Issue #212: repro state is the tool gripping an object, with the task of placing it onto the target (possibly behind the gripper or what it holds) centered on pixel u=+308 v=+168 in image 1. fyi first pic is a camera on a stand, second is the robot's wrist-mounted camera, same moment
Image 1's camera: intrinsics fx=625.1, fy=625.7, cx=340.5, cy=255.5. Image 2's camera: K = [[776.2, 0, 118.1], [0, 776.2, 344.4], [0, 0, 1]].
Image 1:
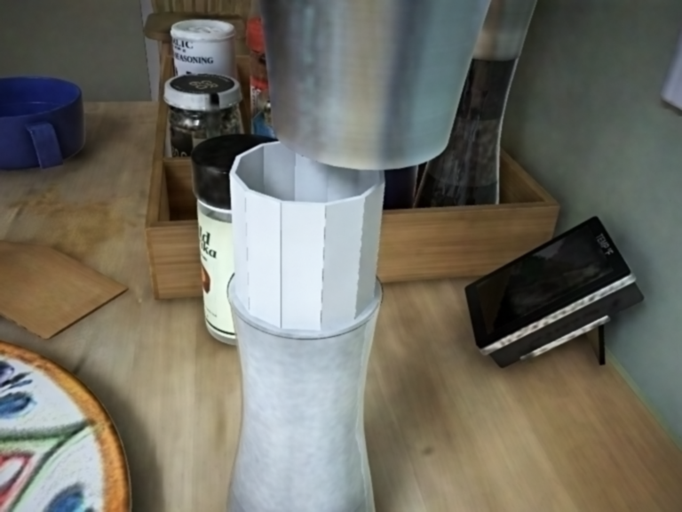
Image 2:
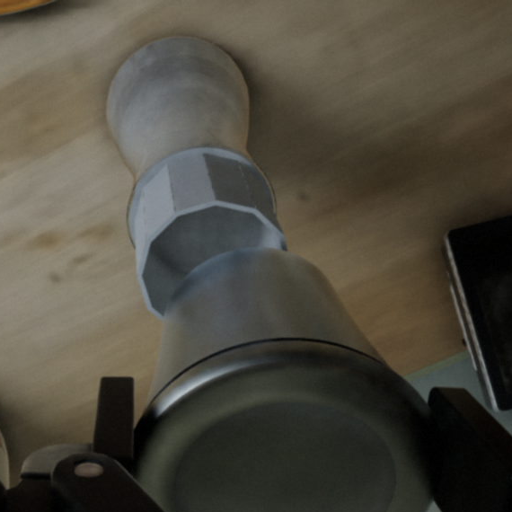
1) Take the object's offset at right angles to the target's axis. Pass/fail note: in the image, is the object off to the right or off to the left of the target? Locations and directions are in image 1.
Off to the right

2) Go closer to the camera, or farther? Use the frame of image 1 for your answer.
Closer.

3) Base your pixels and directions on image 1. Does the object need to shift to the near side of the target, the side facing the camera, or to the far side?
near

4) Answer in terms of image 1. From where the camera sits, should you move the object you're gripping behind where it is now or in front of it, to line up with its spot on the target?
In front

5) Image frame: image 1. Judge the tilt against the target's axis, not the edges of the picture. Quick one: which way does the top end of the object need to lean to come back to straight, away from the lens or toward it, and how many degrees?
Away from the lens, 3°
